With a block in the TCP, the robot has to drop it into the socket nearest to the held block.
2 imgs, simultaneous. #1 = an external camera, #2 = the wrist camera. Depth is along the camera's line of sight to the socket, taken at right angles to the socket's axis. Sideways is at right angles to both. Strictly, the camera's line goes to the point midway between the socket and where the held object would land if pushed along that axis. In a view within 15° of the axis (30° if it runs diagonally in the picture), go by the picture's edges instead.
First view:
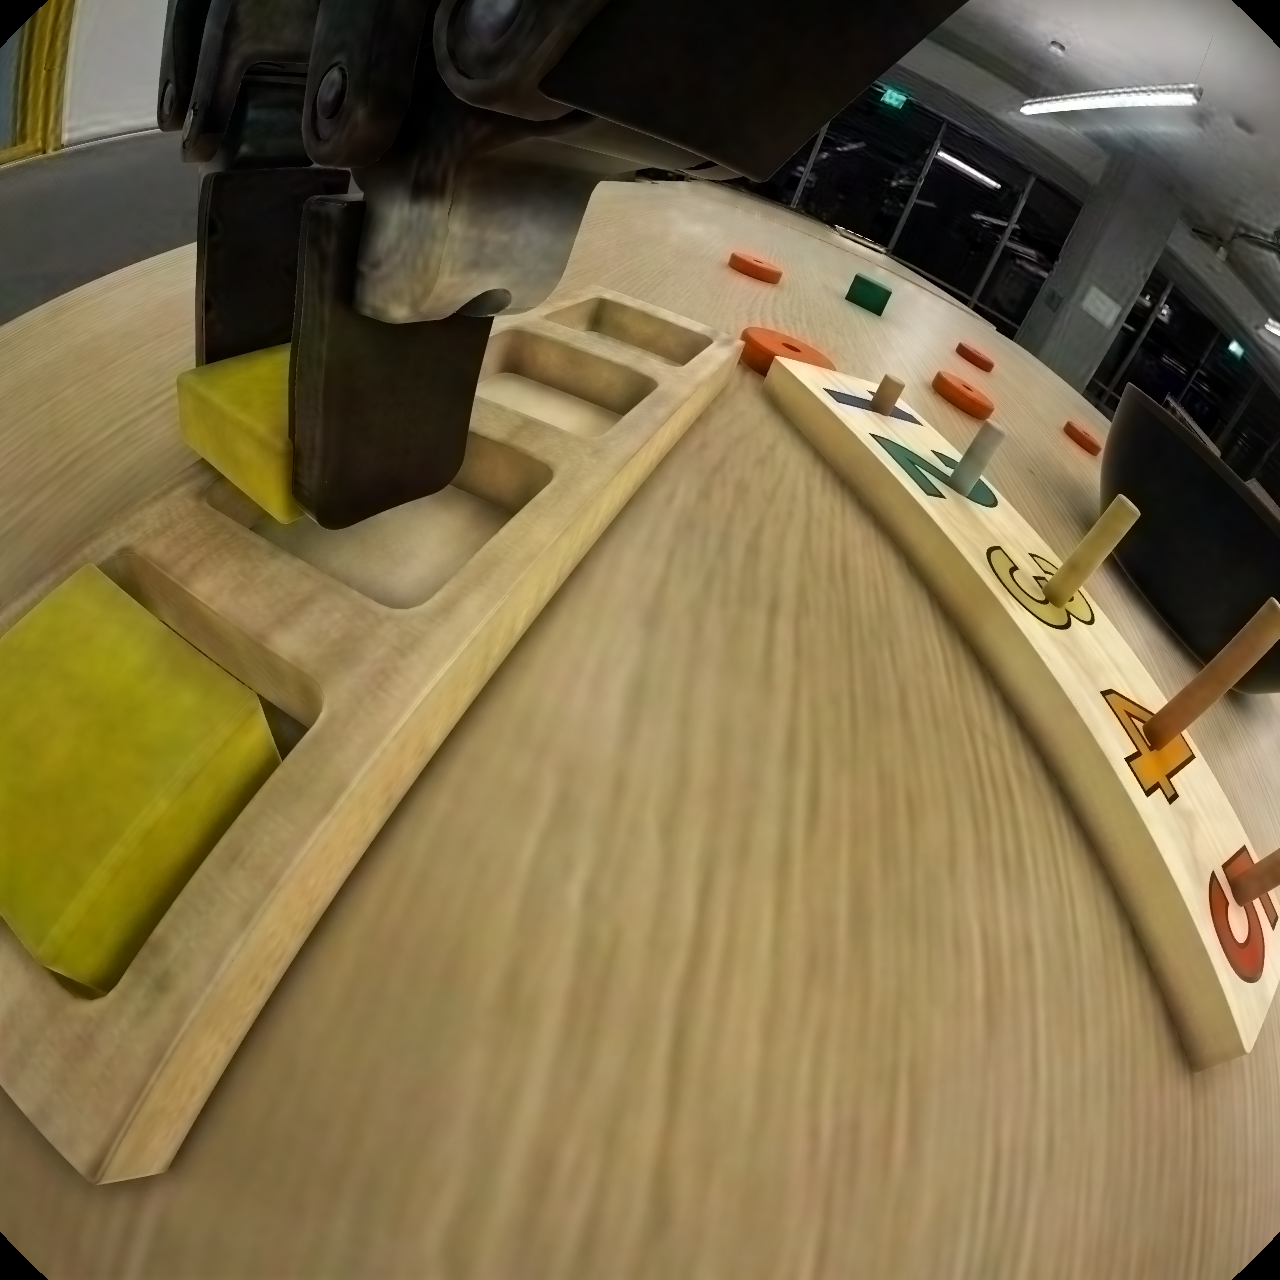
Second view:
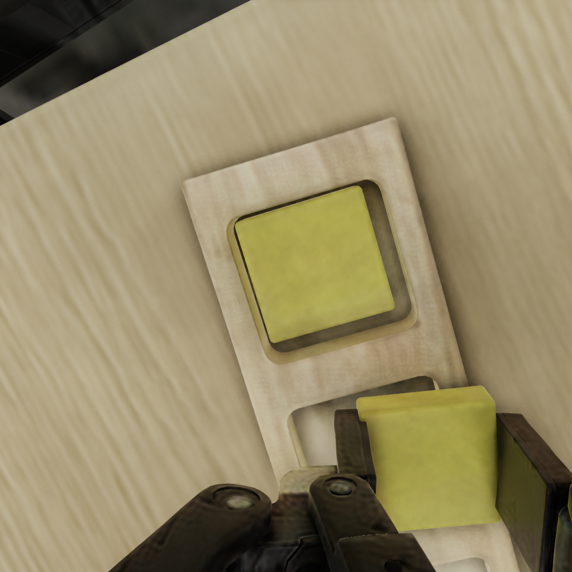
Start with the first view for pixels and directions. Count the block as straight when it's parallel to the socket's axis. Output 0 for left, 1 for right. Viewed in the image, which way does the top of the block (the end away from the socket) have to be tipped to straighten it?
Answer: 0

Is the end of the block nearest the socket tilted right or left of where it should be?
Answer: left

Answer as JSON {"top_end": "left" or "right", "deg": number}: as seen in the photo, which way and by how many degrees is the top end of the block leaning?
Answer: {"top_end": "right", "deg": 2}

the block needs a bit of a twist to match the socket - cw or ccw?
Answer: ccw

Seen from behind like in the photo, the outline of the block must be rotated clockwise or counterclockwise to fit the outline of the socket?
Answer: counterclockwise

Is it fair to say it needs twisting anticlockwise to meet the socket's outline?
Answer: Yes

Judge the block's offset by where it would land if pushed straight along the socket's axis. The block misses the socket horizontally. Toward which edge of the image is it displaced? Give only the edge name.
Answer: left

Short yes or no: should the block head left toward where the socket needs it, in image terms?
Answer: No

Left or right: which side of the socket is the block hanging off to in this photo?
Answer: left

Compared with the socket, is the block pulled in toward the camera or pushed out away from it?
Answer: Pushed out

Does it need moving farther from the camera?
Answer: No.

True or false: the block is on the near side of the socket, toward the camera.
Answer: False

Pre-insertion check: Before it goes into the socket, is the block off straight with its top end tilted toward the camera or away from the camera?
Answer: Its top end is tilted 4° away from the camera.
